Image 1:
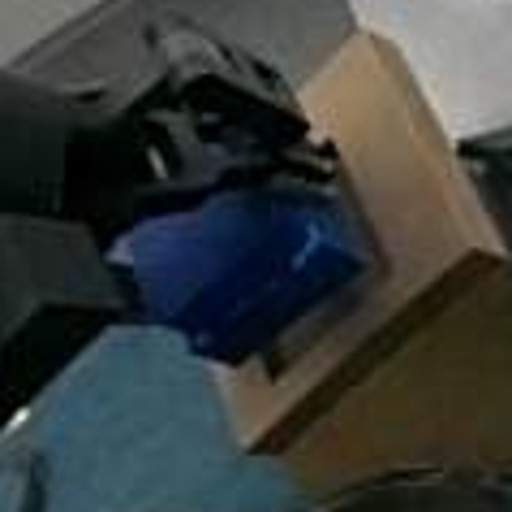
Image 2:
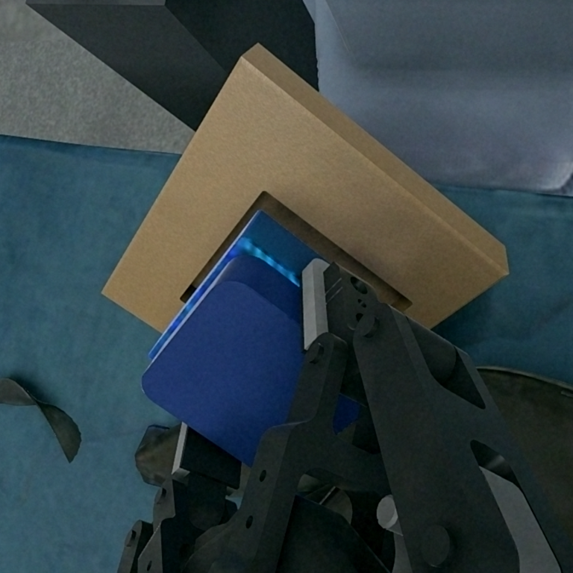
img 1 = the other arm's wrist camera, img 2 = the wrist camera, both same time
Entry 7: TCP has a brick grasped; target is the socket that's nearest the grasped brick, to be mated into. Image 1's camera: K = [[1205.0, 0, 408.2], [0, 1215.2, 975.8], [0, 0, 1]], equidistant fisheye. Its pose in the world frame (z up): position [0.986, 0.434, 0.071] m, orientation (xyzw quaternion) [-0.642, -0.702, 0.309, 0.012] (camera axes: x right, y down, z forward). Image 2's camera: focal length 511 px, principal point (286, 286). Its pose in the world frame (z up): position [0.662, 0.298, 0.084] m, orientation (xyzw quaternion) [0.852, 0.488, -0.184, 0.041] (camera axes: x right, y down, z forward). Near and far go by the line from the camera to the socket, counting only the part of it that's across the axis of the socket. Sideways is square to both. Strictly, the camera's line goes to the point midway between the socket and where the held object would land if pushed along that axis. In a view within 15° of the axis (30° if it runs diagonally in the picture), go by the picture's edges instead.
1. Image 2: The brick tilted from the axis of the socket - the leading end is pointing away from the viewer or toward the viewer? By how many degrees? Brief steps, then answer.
If it were straight, the brick would be seen about 44° from end-on
It's seen about 35° from end-on
Its back end leans 44 - 35 = 9° toward the viewer, so its leading end points away from the viewer
Final answer: Away, 9°

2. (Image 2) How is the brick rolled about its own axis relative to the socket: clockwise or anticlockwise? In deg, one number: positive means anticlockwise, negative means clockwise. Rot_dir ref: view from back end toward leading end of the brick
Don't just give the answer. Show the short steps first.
Across its leading end, its midline runs from (212, 269) to (345, 367)
Matched to the socket, that would run from (212, 269) to (344, 367)
So it's rolled about 0°
Final answer: 0
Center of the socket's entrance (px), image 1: (299, 259)
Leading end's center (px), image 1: (275, 253)
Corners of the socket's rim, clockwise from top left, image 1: (330, 133), (394, 272), (271, 387), (218, 250)
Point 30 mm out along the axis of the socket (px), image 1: (234, 244)
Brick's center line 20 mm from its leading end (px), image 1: (236, 236)
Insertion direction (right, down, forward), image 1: [0.67, -0.21, 0.71]
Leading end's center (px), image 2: (280, 319)
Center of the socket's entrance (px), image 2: (287, 301)
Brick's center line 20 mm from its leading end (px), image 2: (268, 350)
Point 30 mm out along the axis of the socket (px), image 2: (266, 354)
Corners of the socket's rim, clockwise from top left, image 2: (263, 189), (414, 303), (306, 386), (178, 299)
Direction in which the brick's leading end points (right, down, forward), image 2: [0.20, -0.48, 0.85]
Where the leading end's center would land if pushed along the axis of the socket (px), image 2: (287, 301)
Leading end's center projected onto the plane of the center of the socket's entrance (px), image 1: (299, 259)

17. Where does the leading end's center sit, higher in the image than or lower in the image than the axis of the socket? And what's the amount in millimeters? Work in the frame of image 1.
Higher, 0.1 mm

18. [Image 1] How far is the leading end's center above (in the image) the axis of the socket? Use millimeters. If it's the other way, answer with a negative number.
+0.1
